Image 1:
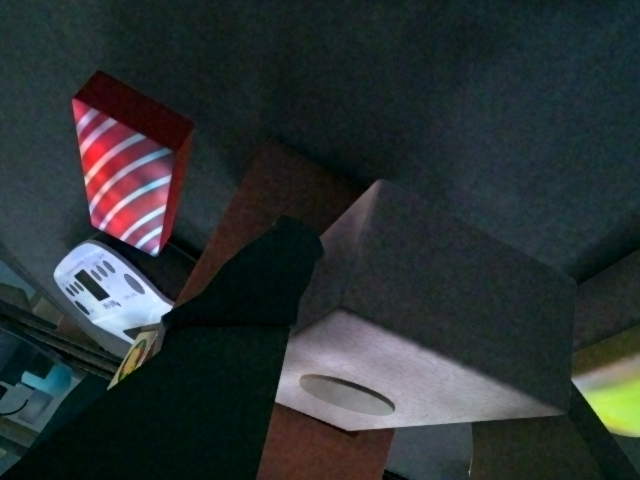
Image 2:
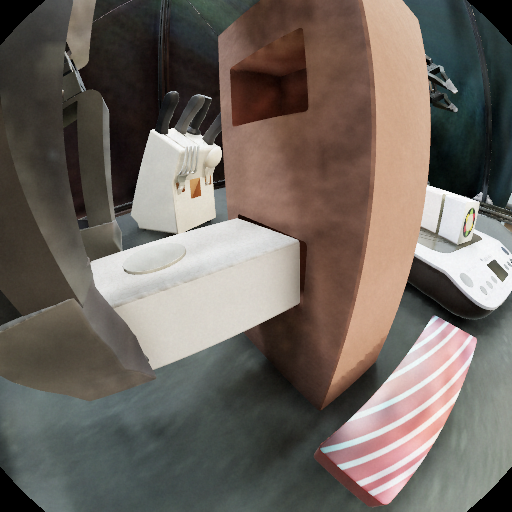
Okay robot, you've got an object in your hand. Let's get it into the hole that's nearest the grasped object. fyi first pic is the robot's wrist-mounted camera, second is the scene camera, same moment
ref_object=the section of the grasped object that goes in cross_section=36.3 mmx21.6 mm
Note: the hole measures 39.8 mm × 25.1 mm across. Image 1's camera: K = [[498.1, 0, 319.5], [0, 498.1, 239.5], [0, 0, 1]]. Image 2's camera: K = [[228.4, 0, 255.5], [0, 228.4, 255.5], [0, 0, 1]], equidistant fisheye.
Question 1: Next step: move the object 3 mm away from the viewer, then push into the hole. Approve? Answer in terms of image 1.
No. Roll the object 3° clockwise, as seen from its back end. Then make that move, and guide it straight in.
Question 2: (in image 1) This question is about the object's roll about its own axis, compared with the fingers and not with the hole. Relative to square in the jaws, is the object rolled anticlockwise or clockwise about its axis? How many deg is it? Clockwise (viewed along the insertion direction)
0°
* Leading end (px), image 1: (300, 366)
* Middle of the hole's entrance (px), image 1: (307, 362)
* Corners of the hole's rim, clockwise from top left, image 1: (260, 288), (384, 351), (356, 439), (219, 375)
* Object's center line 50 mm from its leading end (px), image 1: (395, 326)
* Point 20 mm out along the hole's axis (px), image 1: (335, 351)
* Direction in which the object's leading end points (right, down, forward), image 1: [-0.37, 0.36, 0.86]
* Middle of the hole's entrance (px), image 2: (266, 258)
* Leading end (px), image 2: (266, 255)
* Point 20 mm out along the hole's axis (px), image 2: (216, 275)
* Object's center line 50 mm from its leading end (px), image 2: (122, 306)
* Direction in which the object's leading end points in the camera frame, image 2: [0.84, -0.29, 0.45]
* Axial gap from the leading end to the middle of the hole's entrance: 1 mm
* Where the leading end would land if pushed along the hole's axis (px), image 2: (269, 254)
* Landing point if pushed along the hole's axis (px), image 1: (298, 367)
